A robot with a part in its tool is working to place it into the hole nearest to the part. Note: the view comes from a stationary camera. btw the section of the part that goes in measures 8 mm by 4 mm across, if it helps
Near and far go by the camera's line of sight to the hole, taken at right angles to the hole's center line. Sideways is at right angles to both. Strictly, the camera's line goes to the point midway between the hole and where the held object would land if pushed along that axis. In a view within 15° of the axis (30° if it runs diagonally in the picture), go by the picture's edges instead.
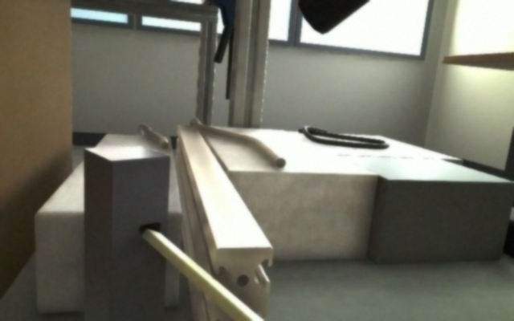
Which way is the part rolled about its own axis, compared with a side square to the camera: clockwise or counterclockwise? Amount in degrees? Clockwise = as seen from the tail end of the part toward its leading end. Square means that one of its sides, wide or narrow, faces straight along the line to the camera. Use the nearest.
Counterclockwise, 18°
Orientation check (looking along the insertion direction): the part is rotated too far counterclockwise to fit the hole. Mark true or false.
False
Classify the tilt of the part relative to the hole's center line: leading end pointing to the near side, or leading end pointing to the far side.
Near side
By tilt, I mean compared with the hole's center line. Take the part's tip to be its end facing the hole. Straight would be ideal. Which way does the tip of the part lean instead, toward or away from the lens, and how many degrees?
Toward the lens, 4°
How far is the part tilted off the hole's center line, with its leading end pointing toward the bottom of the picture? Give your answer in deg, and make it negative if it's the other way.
-5
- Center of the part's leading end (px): [150, 234]
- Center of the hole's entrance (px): [149, 230]
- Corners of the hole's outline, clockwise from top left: [138, 225], [160, 221], [160, 235], [138, 240]
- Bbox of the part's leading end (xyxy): [140, 227, 160, 240]
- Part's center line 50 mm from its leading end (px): [224, 298]
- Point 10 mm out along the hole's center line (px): [162, 238]
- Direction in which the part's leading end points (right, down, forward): [-0.67, -0.30, 0.68]
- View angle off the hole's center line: 36°
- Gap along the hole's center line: 2.3 mm
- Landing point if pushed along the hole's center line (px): [147, 232]
